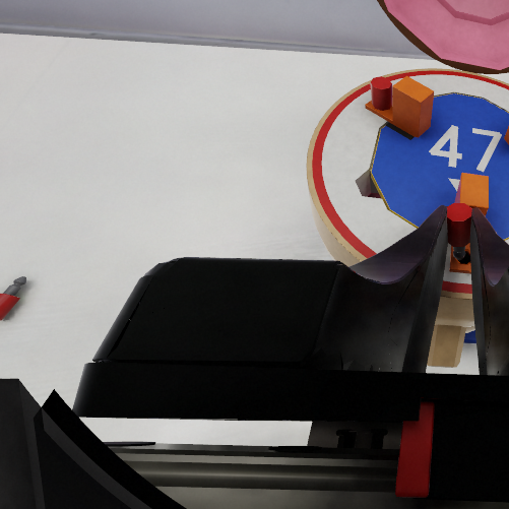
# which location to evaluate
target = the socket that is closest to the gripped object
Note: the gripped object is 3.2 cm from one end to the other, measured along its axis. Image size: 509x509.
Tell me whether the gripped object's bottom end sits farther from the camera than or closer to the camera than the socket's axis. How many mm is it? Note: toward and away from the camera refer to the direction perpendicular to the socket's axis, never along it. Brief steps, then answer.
Lower end at [459, 258], socket at [464, 256]
Gap along the axis ≈ 3.3 mm
Pushed straight in, it lands at [458, 261]
Its miss has a component of 7.0 px closer to the camera
Scale that way ≈ 1.74 px/mm
Offset = 7.0 / 1.74 = 4.0 mm
Answer: 4.0 mm closer
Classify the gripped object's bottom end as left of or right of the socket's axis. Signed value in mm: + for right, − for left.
-1.9
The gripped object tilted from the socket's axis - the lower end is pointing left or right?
right
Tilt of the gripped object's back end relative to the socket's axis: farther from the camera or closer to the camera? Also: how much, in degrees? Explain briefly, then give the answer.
Lower end at [459, 258]
30 mm back along its center line: [458, 214]
If it were straight, that would be at [470, 227]
The difference has a component of 10.5 px farther from the camera
At about 1.92 px/mm, that's 10.5 / 1.92 = 5.5 mm
Its back end leans asin(5.5 / 30) = 11° that way, so its lower end points closer to the camera
Answer: 11 deg farther
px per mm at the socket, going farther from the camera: 1.7
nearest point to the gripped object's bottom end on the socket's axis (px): [465, 253]
